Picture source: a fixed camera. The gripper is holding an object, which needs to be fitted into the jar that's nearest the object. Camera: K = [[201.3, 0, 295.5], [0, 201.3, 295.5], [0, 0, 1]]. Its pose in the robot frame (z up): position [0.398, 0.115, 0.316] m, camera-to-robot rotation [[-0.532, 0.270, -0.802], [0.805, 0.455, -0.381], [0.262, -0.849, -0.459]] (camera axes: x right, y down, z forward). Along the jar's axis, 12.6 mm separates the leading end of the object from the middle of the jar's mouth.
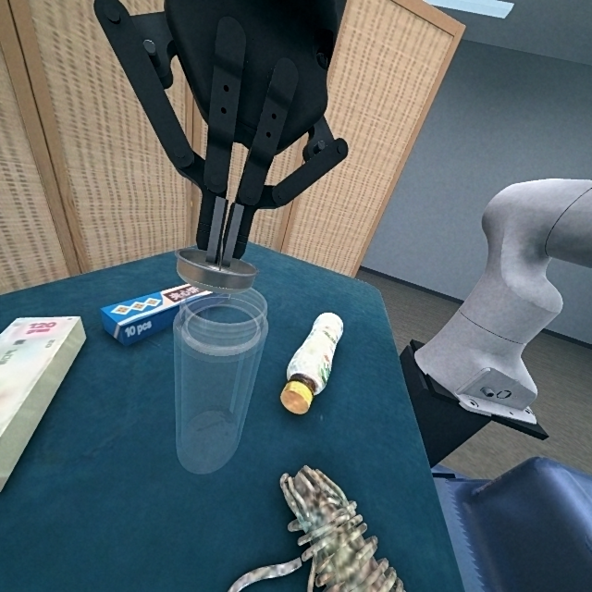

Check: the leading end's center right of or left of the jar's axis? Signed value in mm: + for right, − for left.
-8.7
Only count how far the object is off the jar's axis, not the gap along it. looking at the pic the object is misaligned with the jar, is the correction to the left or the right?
to the right
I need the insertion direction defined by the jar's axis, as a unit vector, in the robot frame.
[0.00, 0.00, -1.00]
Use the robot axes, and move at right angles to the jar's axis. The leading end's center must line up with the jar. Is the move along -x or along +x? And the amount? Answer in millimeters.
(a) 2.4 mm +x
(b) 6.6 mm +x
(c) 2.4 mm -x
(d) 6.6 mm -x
d
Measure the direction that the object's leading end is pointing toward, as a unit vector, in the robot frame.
[0.19, 0.06, -0.98]
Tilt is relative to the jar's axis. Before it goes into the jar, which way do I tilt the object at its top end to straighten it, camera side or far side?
Camera side
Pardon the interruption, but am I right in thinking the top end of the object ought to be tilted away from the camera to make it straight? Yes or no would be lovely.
No
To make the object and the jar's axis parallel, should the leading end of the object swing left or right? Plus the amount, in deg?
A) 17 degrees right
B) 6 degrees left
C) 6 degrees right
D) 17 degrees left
C
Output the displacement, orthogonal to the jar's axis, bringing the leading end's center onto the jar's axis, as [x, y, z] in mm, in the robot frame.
[-6.6, 5.7, 0.0]
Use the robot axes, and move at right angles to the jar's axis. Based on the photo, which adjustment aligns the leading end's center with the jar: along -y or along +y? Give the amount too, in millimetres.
5.7 mm +y
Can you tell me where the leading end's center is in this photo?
(215, 282)
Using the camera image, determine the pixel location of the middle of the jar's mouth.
(227, 299)
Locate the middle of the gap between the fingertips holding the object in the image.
(219, 251)
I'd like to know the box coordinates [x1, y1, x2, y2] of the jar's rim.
[185, 281, 264, 322]
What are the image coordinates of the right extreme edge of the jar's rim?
(264, 302)
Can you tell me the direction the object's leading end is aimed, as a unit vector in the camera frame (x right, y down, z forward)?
[-0.31, 0.91, 0.28]
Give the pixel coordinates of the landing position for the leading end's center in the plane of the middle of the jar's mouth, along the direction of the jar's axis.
(214, 298)
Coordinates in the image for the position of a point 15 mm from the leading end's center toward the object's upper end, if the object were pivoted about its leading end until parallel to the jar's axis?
(217, 261)
